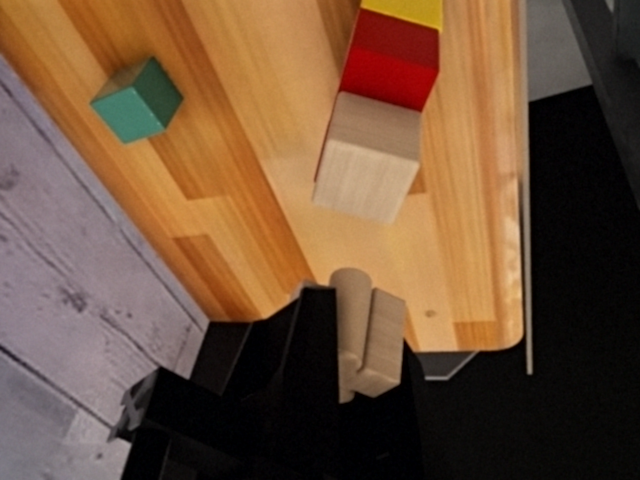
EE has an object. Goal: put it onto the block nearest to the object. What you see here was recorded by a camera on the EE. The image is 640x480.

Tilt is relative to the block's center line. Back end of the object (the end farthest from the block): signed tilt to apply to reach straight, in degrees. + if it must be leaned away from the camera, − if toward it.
-2°
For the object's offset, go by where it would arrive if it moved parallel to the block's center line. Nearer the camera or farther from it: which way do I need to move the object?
Nearer the camera.
